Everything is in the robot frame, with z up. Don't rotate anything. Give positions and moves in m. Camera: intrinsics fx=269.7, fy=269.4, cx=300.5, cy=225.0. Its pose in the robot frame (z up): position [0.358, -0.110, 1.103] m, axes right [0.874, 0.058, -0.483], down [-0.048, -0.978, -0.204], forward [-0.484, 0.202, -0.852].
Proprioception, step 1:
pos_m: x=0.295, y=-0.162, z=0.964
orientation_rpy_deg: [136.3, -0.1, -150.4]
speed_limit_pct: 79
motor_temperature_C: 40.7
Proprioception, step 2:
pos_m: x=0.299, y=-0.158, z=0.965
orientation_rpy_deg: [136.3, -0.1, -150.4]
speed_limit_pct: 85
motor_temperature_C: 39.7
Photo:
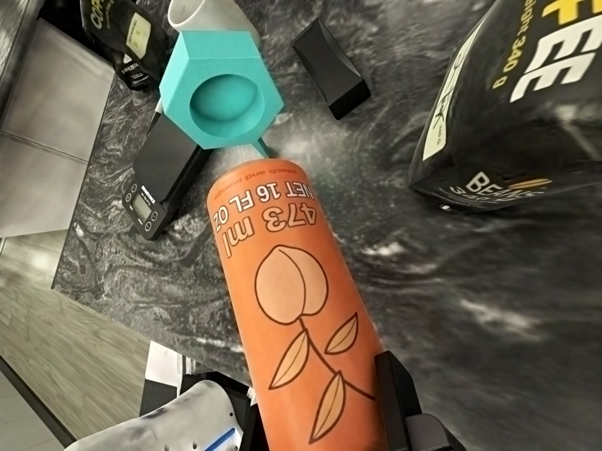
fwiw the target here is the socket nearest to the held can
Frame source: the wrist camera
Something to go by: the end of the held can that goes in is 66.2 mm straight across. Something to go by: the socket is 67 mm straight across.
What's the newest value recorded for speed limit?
85%
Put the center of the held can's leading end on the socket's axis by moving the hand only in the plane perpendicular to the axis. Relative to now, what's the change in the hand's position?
x=-0.012, y=-0.006, z=-0.023
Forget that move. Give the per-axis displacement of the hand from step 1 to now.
x=0.004, y=0.004, z=0.001
